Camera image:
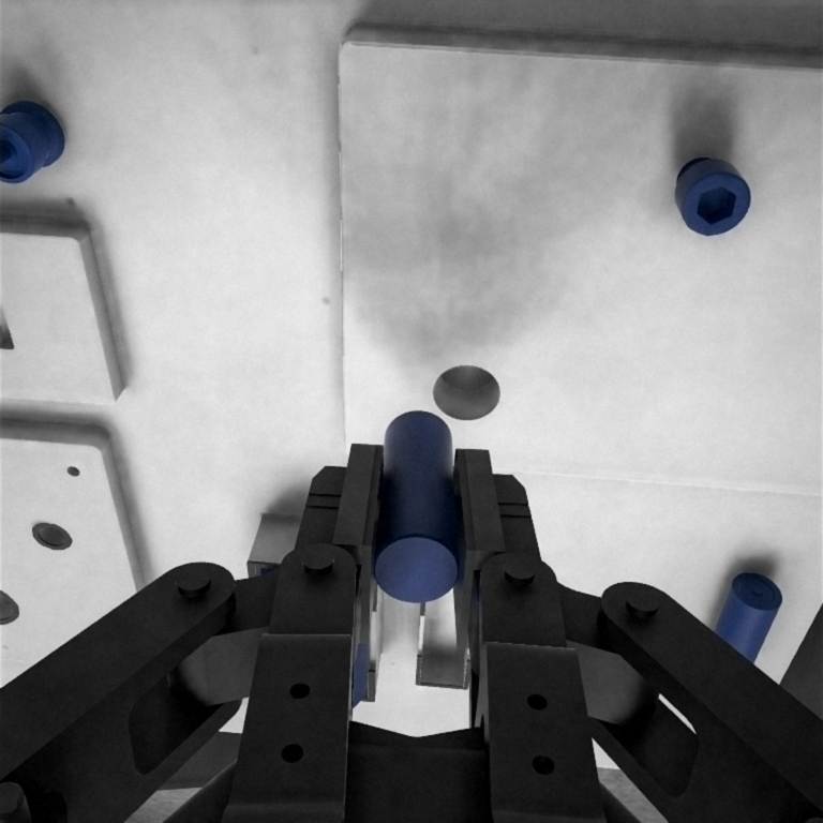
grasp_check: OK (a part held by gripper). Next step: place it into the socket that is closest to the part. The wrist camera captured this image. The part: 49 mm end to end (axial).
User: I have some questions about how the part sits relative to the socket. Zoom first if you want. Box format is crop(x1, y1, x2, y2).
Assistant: crop(300, 310, 650, 660)
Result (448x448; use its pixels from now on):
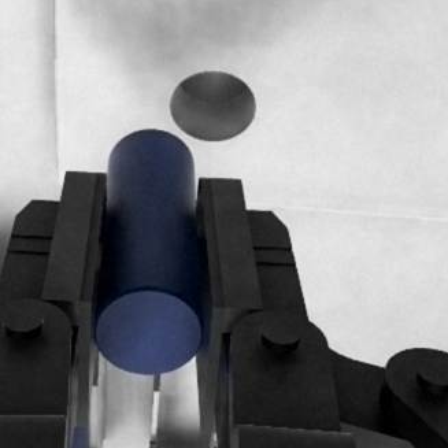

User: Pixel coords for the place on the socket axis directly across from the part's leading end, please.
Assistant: (210, 158)

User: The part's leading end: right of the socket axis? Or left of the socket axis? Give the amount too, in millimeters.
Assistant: 11.0 mm left

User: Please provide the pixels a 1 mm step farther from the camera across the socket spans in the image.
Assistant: 4.1

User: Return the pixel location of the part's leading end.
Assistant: (151, 166)

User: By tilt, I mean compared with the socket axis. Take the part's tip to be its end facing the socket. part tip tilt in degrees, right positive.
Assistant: -3

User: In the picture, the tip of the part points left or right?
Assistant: left

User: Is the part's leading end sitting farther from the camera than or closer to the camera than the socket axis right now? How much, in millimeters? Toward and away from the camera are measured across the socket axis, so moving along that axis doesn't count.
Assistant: 2.9 mm farther

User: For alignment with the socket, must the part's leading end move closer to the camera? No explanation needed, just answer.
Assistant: yes

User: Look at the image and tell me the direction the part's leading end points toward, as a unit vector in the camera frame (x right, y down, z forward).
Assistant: [0.01, -0.46, 0.89]

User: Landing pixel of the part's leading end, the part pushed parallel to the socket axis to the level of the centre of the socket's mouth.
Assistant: (156, 115)

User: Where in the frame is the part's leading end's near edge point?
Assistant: (153, 127)

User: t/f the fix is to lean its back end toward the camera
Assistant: false

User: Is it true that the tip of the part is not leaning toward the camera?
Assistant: Yes

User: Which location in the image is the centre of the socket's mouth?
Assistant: (212, 107)

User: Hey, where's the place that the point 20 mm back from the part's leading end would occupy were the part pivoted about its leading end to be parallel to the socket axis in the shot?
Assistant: (142, 238)
